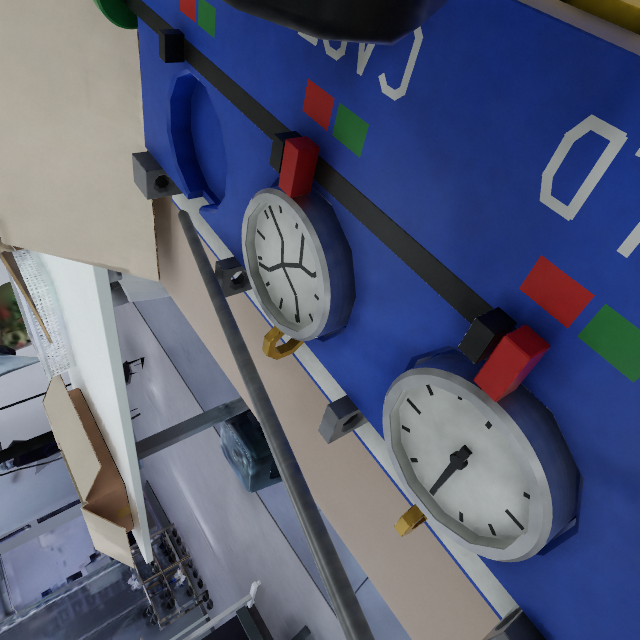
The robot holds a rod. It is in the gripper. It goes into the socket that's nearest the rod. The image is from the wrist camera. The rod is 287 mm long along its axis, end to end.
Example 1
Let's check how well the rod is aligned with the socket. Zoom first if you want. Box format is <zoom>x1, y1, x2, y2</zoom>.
<zoom>110, 150, 230, 270</zoom>
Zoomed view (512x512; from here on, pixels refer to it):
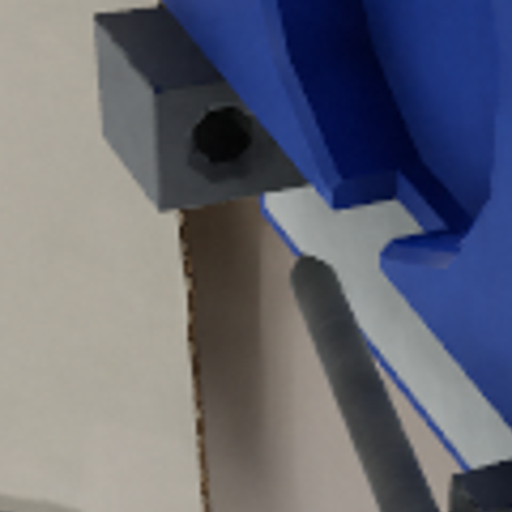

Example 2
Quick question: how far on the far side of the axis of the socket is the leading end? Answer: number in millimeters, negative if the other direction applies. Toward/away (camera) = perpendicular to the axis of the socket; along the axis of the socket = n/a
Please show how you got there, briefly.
Leading end at (305, 260), socket at (228, 141)
Gap along the axis ≈ 12.4 mm
Pushed straight in, it lands at (256, 198)
Its miss has a component of 62.2 px to the far side
Scale that way ≈ 7.67 px/mm
Offset = 62.2 / 7.67 = 8.1 mm
So: +8.1

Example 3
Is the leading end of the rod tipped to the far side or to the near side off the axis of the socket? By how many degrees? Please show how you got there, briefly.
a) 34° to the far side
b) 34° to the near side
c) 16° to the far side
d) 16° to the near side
If it were straight, the rod would be seen about 42° from end-on
It's seen about 26° from end-on
Its rear end leans 42 - 26 = 16° to the near side, so its leading end points to the far side
So: c

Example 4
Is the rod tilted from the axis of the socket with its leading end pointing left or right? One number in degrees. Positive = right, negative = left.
+7
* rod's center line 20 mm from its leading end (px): (340, 346)
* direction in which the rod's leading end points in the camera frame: [-0.38, -0.59, 0.71]
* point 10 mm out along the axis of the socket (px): (268, 192)
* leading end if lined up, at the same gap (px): (278, 204)
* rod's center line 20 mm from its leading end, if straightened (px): (389, 368)
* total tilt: 18°
